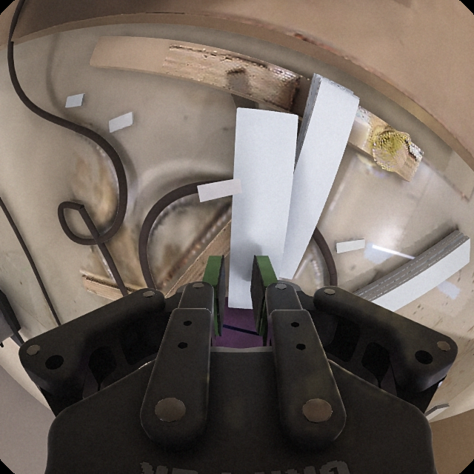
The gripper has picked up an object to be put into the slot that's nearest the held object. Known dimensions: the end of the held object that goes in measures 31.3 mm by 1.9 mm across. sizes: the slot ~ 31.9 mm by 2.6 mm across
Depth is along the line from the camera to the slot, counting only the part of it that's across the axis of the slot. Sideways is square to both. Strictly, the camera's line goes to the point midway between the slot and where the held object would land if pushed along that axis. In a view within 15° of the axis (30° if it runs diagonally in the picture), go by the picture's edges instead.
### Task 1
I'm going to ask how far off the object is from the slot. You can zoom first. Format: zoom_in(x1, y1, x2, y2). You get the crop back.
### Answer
zoom_in(150, 130, 410, 390)
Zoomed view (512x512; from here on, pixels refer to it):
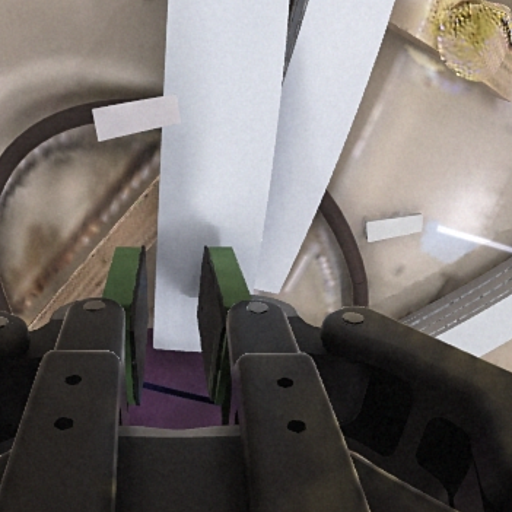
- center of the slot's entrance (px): (185, 395)
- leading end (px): (197, 351)
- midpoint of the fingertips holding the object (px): (173, 283)
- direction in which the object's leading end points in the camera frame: [-0.05, 0.95, 0.31]
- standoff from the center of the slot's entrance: 7.6 mm
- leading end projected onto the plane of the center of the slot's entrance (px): (191, 364)
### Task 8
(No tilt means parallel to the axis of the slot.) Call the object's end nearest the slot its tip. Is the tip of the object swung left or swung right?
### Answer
It's swung right.
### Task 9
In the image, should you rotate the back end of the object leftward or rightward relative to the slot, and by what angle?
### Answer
Rightward, 16°
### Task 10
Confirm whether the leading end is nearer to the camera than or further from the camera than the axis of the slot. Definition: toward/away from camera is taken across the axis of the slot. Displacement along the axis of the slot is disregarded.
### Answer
further
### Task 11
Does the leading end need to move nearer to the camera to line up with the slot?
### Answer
yes
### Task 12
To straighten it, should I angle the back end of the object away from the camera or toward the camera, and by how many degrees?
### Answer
Toward the camera, 6 degrees
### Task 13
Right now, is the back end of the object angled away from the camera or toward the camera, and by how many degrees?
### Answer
Away from the camera, 6 degrees
